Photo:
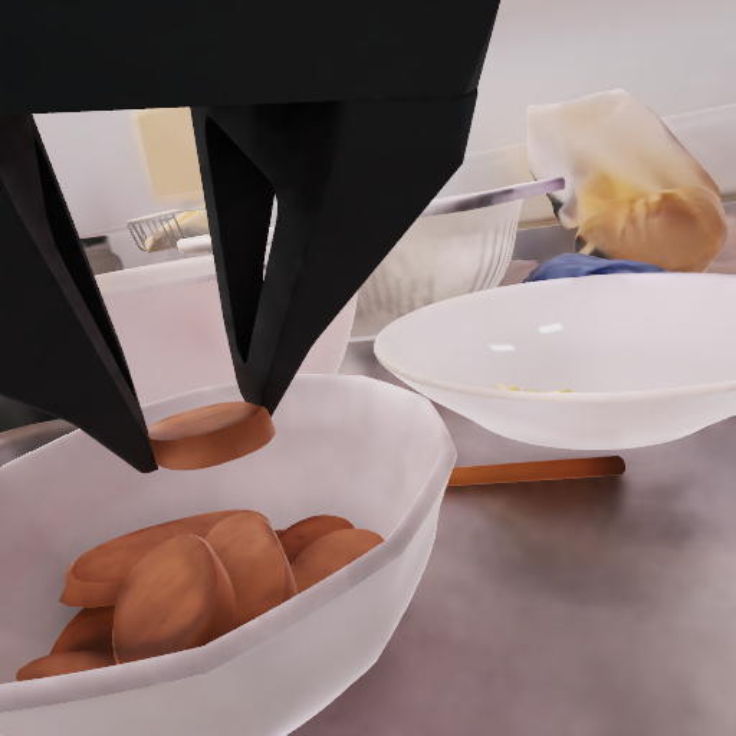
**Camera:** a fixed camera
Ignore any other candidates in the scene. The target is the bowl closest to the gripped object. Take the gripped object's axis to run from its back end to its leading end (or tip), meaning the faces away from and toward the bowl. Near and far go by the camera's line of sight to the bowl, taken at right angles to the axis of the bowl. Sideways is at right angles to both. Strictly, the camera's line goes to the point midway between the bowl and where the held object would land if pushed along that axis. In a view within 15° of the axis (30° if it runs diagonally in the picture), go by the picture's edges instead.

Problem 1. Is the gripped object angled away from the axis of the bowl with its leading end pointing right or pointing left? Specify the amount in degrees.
Right, 1 degree
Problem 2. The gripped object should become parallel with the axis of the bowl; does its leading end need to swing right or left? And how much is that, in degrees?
Left, 1 degree
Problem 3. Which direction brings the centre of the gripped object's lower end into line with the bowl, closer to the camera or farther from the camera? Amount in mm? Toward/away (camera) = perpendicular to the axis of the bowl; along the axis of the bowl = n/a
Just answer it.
Farther, 6.1 mm
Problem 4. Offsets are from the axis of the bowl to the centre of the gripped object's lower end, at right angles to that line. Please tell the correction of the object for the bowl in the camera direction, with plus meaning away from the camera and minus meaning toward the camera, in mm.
+6.1 mm
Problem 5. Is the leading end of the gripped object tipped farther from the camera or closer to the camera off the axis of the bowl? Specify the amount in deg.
Closer, 12 degrees
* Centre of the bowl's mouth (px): [199, 459]
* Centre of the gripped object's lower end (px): [210, 442]
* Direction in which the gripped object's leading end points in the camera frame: [0.25, 0.96, 0.12]
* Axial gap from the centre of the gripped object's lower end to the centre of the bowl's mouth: 5.7 mm
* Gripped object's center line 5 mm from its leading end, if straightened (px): [204, 421]
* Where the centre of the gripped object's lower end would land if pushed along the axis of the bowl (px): [216, 465]
